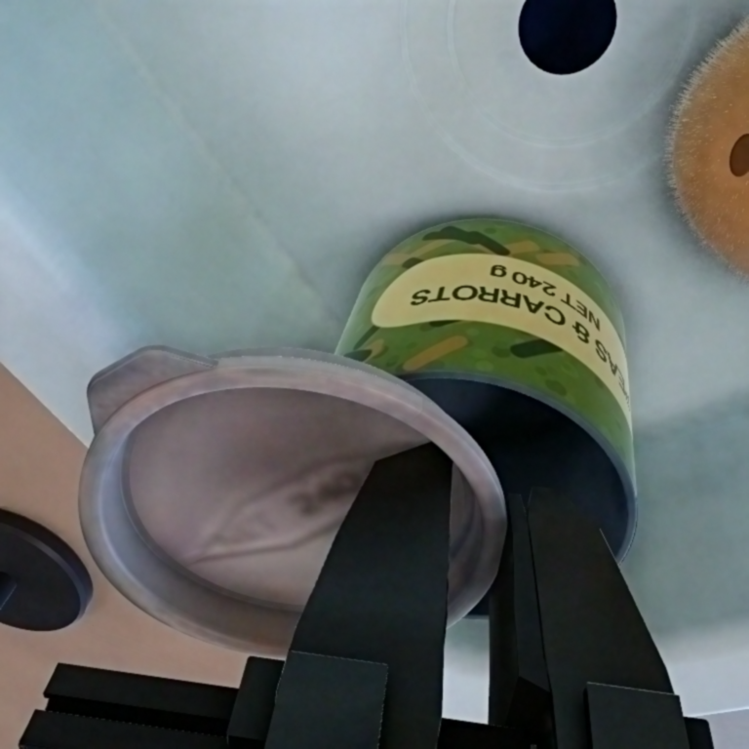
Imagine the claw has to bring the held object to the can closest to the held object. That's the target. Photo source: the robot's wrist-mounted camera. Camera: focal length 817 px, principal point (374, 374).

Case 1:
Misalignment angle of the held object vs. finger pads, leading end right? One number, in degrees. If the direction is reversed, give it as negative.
-5
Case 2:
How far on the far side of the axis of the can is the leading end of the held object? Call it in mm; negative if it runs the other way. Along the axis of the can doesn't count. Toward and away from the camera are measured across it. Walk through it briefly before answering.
Leading end at (298, 493), can at (456, 510)
Gap along the axis ≈ 17.0 mm
Pushed straight in, it lands at (325, 425)
Its miss has a component of 47.9 px toward the camera
Scale that way ≈ 4.01 px/mm
Offset = 47.9 / 4.01 = 11.9 mm
Answer: -11.9
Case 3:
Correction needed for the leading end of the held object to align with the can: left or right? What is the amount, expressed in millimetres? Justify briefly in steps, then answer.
Leading end at (298, 493), can at (456, 510)
Gap along the axis ≈ 17.0 mm
Pushed straight in, it lands at (325, 425)
Its miss has a component of 148.9 px left
Scale that way ≈ 5.6 px/mm
Offset = 148.9 / 5.6 = 26.6 mm
Answer: Right, 26.6 mm
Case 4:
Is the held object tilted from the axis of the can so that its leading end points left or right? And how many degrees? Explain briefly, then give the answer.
Leading end at (298, 493)
10 mm back along its center line: (291, 542)
If it were straight, that would be at (280, 540)
The difference has a component of 11.3 px right
At about 6.67 px/mm, that's 11.3 / 6.67 = 1.7 mm
Its back end leans asin(1.7 / 10) = 10° that way, so its leading end points left
Answer: Left, 10°
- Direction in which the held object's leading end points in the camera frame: [0.03, -0.62, 0.78]
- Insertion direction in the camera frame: [0.20, -0.59, 0.78]
